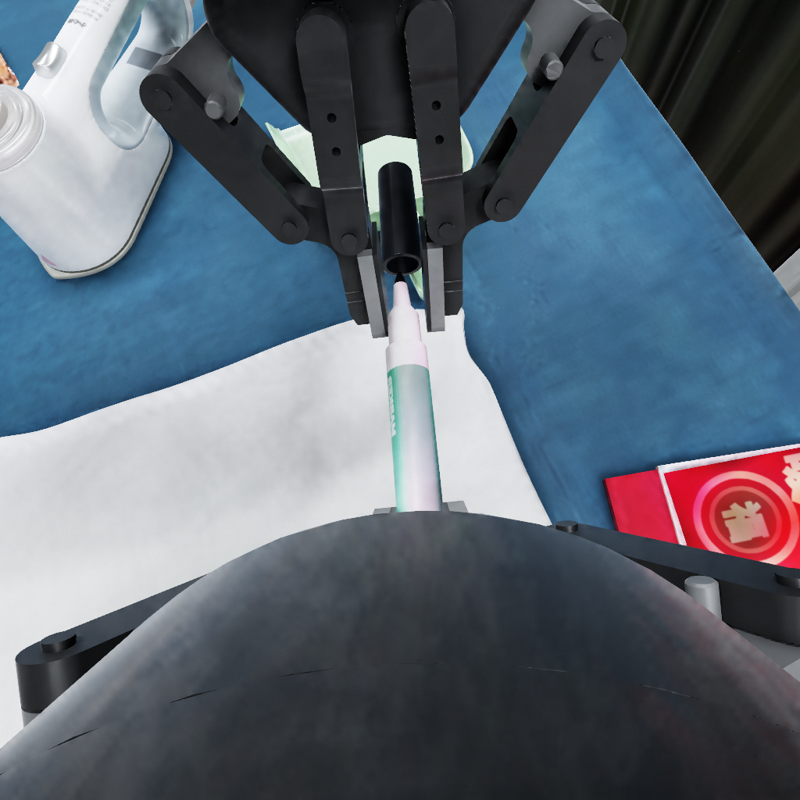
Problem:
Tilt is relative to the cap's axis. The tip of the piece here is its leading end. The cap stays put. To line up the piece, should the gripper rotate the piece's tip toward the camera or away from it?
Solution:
Rotate the tip 7° toward the camera.
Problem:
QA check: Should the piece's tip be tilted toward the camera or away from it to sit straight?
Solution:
The tip should be tilted 7° toward the camera.
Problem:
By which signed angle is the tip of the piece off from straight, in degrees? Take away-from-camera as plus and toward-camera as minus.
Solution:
+7°
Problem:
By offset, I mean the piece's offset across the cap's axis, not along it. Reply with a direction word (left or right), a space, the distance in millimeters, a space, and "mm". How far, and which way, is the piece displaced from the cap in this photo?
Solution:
left 1.5 mm
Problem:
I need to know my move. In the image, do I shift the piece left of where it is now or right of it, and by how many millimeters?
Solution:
Right of it, 1.5 mm
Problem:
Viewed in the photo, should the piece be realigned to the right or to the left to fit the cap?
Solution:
Right
